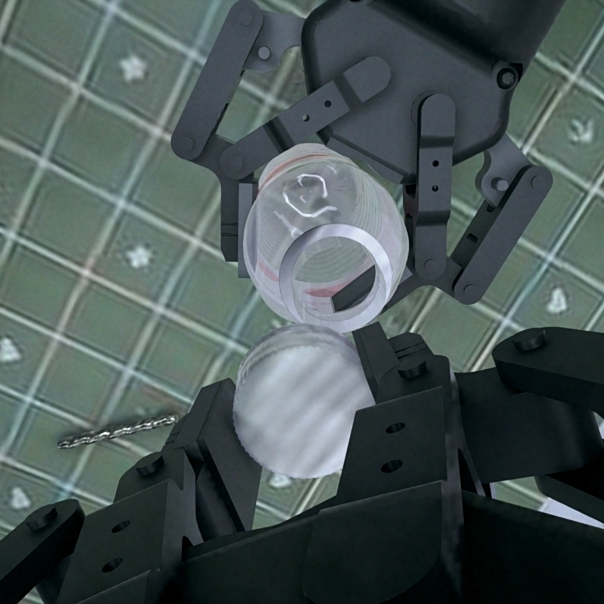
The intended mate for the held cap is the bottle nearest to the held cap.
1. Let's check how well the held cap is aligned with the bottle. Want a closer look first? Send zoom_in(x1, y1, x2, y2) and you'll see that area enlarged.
zoom_in(110, 140, 440, 470)
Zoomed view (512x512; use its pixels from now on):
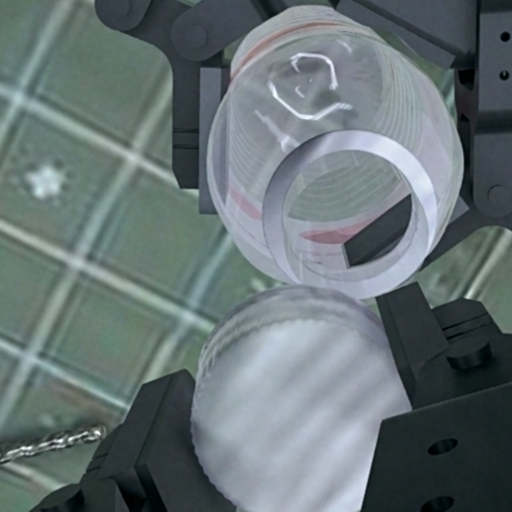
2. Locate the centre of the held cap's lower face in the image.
x=300, y=381
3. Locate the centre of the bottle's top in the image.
x=350, y=217
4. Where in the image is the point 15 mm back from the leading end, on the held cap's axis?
x=303, y=425
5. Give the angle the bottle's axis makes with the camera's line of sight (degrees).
15°
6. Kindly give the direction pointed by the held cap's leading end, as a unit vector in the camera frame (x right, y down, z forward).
[-0.03, -0.28, 0.96]
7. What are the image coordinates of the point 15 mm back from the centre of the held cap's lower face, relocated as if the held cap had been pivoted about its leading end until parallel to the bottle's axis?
x=303, y=425
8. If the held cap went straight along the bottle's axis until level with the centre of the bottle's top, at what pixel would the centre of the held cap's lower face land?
x=293, y=289
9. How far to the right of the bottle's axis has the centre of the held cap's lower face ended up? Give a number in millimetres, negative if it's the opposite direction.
-13
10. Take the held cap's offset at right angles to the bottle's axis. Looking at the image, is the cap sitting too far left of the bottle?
Yes
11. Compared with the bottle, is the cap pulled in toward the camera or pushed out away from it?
Pushed out
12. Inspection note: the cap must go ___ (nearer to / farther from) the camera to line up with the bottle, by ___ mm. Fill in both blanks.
Nearer to, 12 mm
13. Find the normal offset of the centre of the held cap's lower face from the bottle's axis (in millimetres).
18 mm
